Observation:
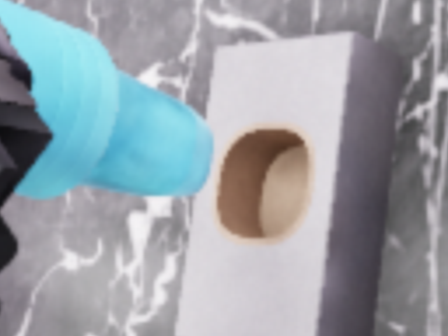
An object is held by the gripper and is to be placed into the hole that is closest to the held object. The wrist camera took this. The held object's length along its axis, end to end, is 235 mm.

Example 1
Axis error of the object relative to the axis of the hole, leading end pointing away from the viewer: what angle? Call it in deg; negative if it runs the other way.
1

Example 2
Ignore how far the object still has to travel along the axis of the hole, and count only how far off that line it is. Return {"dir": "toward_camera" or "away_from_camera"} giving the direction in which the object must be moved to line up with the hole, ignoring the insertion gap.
{"dir": "away_from_camera"}

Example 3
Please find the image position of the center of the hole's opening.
(262, 183)

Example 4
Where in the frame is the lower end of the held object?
(188, 159)

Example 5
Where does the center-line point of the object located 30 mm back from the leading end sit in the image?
(82, 122)

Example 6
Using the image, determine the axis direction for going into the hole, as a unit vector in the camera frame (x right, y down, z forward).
[0.69, 0.24, 0.68]

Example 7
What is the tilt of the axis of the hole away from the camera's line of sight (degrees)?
41°

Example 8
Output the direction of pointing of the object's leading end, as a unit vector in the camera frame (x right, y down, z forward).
[0.69, 0.24, 0.69]

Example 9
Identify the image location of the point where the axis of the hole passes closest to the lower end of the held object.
(161, 148)

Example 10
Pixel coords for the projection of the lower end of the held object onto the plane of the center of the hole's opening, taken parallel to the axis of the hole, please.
(289, 193)
